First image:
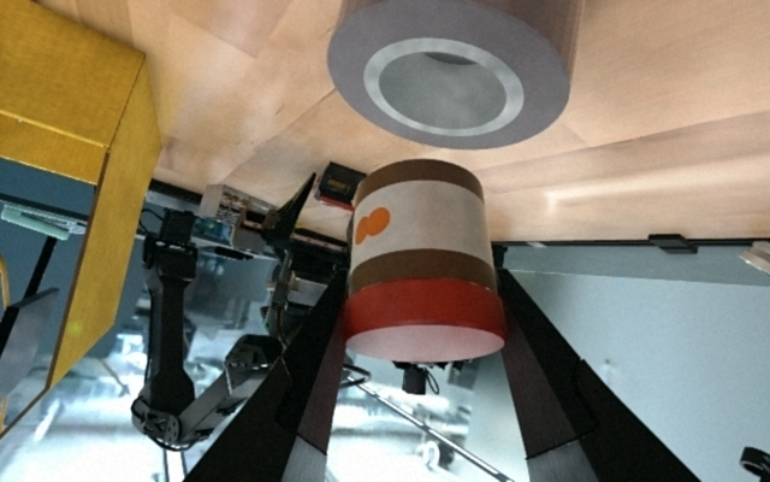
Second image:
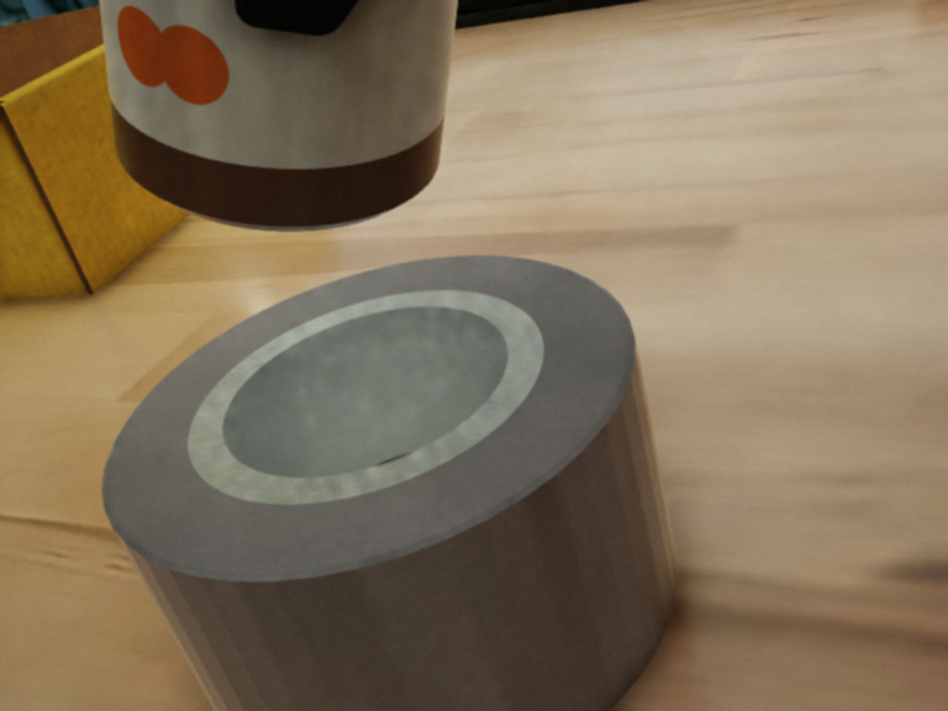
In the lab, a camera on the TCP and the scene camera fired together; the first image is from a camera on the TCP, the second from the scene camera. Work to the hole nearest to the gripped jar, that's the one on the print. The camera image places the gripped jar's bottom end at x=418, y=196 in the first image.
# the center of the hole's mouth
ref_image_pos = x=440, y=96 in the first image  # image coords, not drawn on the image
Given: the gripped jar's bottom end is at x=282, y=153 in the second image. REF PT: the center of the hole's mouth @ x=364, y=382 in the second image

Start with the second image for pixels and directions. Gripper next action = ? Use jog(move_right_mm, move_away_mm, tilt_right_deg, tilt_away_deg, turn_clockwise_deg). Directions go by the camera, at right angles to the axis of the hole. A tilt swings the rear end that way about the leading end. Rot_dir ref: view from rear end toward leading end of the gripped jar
jog(0.0, 0.3, -18, 14, 0)
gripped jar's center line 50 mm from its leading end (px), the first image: x=423, y=339
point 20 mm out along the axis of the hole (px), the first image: x=429, y=146
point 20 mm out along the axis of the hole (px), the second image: x=325, y=273
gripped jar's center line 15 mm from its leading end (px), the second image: x=282, y=51
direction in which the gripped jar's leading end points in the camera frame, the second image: [-0.12, 0.77, 0.62]
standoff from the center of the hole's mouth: 39.3 mm
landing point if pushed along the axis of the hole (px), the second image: x=364, y=383
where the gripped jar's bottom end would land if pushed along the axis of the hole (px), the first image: x=441, y=96
